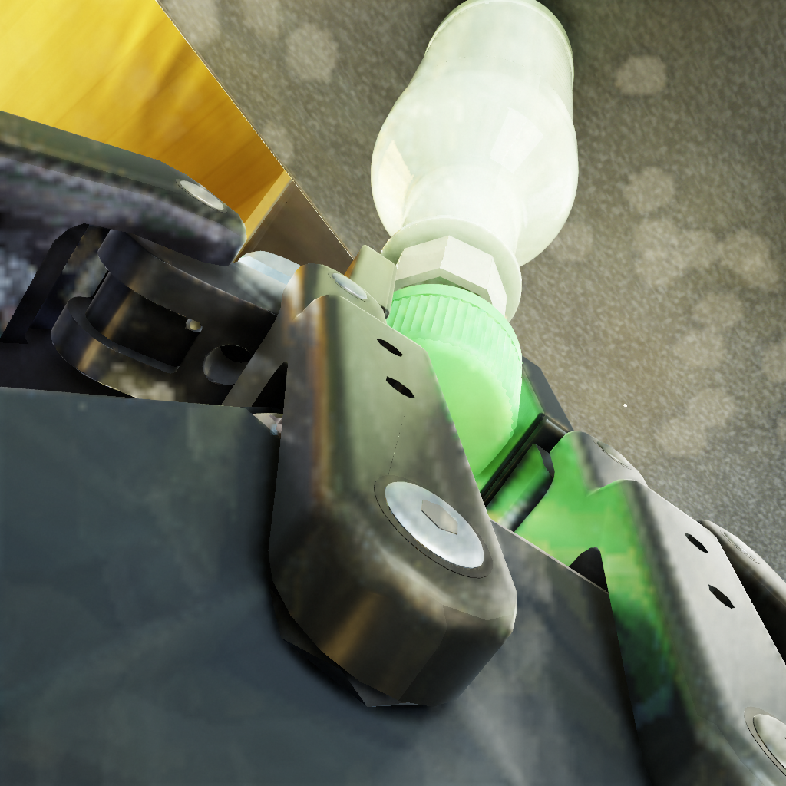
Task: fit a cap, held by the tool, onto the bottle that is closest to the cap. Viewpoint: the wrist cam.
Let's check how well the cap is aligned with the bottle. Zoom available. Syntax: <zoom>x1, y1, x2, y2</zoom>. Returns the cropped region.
<zoom>360, 230, 610, 480</zoom>
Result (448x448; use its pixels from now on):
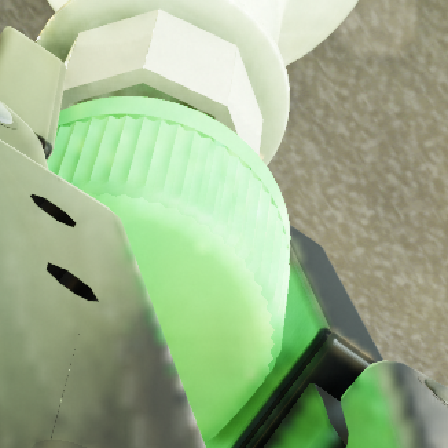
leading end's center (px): (136,234)
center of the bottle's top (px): (138,173)
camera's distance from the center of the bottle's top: 13.4 cm
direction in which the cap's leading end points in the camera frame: [0.17, -0.54, 0.83]
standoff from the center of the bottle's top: 0.0099 m
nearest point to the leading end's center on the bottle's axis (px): (124,232)
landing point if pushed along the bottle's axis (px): (149,175)

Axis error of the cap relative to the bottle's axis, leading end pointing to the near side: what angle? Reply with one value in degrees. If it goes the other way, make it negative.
-2

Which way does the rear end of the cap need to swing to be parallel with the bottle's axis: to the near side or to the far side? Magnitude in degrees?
2 degrees to the far side

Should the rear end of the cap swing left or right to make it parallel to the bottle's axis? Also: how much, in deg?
1 degree right
